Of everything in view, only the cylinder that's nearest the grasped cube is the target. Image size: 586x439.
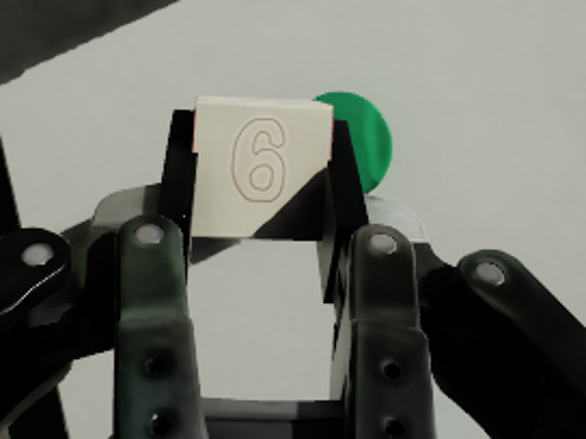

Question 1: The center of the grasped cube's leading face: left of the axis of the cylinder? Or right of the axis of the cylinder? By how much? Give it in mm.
24 mm left
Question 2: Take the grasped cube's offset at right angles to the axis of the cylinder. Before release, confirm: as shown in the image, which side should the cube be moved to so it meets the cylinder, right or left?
Right
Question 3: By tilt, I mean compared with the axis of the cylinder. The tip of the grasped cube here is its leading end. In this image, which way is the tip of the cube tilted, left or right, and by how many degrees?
Left, 3 degrees
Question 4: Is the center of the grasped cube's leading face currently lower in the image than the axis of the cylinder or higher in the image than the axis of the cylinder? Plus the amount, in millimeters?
3 mm lower
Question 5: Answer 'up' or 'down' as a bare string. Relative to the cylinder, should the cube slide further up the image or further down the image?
up
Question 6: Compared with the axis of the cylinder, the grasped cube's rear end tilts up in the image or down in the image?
Down
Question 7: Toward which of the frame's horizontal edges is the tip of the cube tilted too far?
Toward the top edge
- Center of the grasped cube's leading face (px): (252, 155)
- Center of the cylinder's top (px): (340, 145)
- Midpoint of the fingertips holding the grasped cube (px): (256, 148)
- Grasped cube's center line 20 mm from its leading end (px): (258, 165)
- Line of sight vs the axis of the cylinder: 7°
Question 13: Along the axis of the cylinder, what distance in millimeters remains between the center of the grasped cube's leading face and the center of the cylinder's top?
Can't tell exactly when looking along the axis: about 0 to 12 mm. A look from the side would help.
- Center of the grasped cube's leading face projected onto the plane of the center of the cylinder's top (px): (252, 155)
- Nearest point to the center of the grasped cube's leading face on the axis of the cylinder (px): (343, 144)
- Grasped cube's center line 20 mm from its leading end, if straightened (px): (253, 153)
